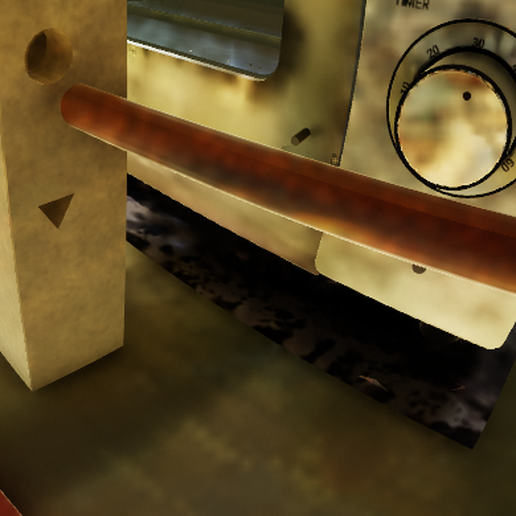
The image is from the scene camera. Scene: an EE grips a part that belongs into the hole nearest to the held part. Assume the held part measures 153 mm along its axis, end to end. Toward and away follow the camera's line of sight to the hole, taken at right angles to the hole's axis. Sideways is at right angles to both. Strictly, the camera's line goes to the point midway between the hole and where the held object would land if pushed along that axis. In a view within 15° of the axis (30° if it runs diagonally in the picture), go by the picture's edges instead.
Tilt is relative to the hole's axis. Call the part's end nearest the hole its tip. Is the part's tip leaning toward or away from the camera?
It's leaning toward the camera.

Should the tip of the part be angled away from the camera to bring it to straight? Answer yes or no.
yes

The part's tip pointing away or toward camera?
toward

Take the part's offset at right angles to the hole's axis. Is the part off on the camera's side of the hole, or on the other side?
the other side

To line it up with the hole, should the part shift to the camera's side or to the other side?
the camera's side

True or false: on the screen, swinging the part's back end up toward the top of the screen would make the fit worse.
True

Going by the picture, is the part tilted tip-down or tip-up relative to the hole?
tip-down

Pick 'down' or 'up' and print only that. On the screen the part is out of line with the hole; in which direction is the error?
down

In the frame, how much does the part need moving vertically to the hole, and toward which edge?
6.7 mm, toward the top edge
